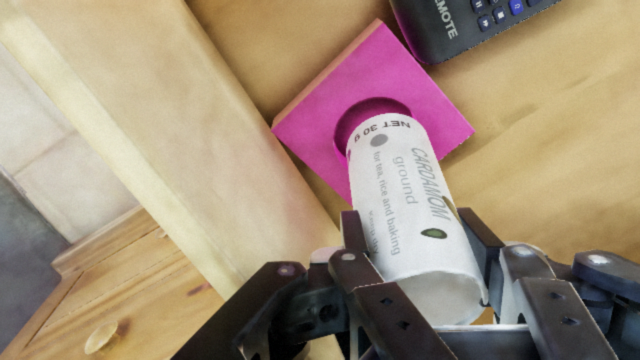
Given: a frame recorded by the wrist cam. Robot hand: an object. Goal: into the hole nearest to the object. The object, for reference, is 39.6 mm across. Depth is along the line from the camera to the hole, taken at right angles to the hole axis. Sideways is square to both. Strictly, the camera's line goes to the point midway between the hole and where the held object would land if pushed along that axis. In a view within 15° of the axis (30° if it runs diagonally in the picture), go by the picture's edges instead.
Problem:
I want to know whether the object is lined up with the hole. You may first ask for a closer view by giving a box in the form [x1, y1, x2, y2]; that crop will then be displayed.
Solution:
[200, 30, 530, 360]
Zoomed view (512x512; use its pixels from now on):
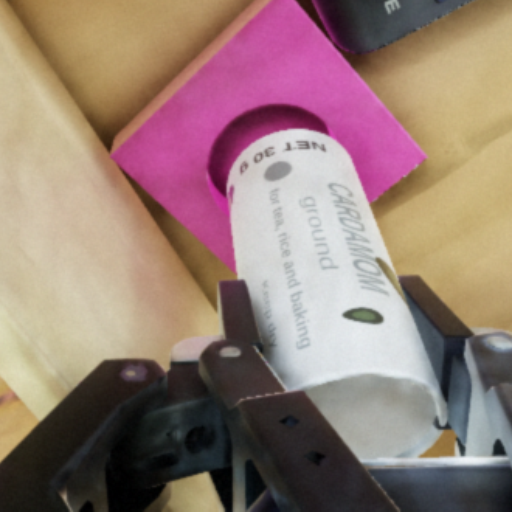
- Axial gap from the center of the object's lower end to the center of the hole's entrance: 0.0130 m
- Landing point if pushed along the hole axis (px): (283, 167)
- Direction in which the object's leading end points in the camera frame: [-0.03, -0.64, 0.76]
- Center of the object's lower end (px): (289, 181)
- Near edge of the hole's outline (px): (249, 109)
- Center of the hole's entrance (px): (273, 169)
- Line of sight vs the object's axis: 37°
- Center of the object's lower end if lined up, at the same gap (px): (279, 184)
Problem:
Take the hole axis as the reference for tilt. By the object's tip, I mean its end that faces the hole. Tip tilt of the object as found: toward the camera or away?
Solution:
As found, the tip is tilted 14° toward the camera.
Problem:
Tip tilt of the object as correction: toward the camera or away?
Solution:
As correction, the tip should be tilted 14° away from the camera.
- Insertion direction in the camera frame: [-0.01, -0.44, 0.90]
